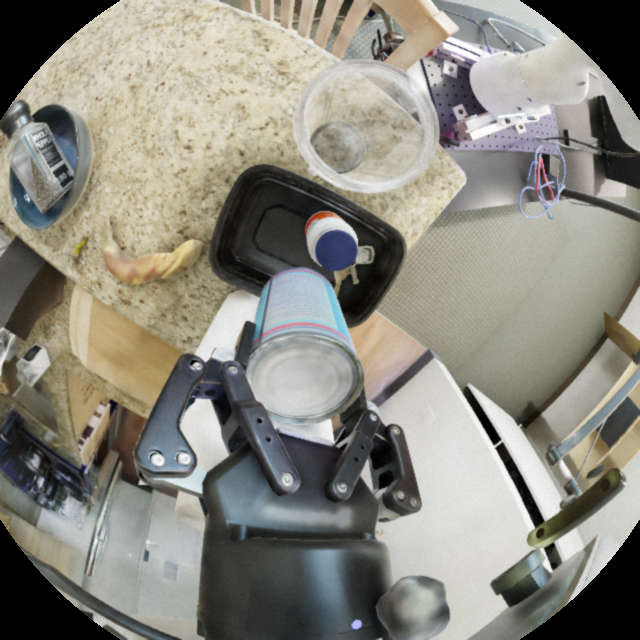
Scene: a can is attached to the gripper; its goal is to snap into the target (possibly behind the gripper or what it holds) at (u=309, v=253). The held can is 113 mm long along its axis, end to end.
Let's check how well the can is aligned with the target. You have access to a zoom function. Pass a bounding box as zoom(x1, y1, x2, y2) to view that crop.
zoom(70, 60, 430, 420)
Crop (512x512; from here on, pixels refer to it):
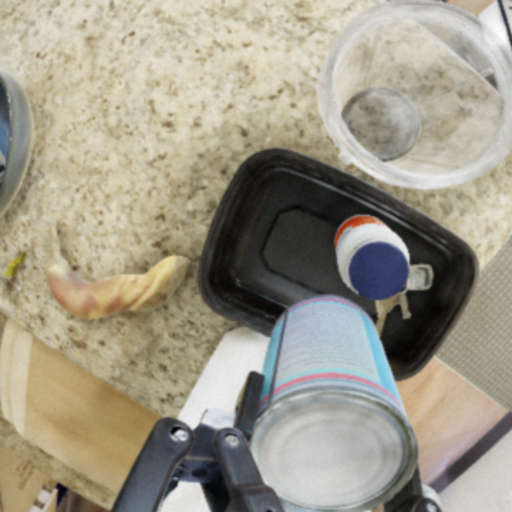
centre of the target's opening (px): (340, 275)
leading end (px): (324, 344)
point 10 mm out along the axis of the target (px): (341, 279)
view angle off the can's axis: 26 deg
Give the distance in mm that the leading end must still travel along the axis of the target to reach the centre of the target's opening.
Can't tell exactly from this far: roughly 64 to 95 mm. A closer look would settle it.
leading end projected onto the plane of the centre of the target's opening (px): (323, 306)
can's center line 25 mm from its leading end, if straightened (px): (324, 363)
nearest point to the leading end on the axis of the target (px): (346, 306)
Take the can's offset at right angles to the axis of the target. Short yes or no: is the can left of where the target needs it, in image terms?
Yes
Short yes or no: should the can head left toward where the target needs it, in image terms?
No
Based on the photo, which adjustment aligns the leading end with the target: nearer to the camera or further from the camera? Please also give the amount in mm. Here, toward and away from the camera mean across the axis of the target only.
26.0 mm nearer
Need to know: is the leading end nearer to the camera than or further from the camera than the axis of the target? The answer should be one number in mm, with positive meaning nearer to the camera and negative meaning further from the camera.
-26.0
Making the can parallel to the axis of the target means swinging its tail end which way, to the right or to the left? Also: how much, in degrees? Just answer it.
0 deg
